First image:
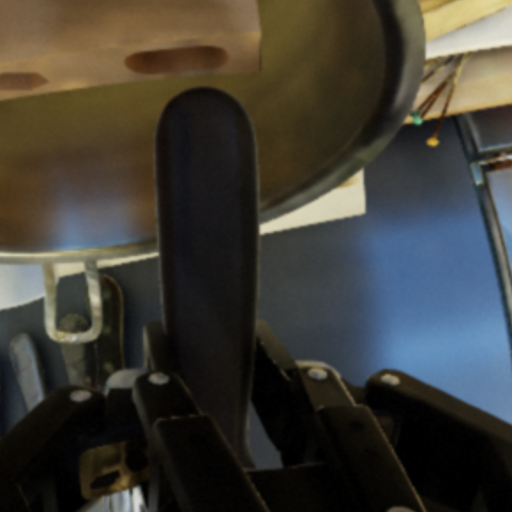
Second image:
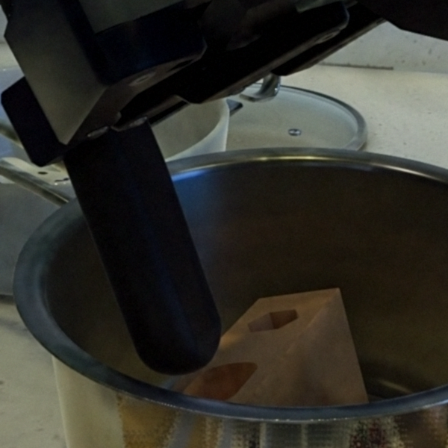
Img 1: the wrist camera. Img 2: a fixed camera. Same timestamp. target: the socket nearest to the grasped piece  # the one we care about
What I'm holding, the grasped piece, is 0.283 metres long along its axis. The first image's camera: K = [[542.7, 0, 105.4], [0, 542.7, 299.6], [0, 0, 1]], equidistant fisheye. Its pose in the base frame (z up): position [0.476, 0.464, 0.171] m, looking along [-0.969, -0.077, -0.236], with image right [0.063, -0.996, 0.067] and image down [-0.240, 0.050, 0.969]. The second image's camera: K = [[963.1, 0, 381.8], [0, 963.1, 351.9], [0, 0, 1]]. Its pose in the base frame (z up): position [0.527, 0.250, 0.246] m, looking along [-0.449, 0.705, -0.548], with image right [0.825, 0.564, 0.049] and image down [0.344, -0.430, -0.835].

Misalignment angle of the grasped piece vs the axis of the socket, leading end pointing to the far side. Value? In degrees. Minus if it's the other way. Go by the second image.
-3

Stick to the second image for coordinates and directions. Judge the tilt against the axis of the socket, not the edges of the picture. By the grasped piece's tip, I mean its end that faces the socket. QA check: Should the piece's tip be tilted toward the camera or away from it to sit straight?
The tip should be tilted 3° away from the camera.

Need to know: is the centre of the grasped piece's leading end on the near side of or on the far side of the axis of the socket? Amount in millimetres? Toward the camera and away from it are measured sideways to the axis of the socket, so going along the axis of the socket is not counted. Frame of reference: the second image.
Near side, 4.1 mm

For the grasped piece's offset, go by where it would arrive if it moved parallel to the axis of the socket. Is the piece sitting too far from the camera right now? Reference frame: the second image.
No

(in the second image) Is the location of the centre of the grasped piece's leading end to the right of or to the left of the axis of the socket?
Left

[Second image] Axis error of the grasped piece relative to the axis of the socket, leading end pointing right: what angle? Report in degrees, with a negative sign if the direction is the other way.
3

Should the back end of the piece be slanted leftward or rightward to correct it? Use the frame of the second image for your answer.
It should be slanted rightward.
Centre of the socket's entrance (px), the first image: (177, 60)
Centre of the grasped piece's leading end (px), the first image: (201, 87)
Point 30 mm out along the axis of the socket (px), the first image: (183, 160)
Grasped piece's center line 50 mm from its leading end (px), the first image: (209, 257)
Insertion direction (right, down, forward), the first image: [-0.04, -0.99, -0.10]
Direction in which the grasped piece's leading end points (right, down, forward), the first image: [-0.05, -0.98, -0.17]
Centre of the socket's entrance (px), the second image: (217, 383)
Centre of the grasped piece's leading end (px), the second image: (193, 370)
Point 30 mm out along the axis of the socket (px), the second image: (188, 295)
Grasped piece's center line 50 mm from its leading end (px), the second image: (132, 215)
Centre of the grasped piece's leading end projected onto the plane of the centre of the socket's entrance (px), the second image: (201, 394)
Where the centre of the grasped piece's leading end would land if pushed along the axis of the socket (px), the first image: (199, 61)
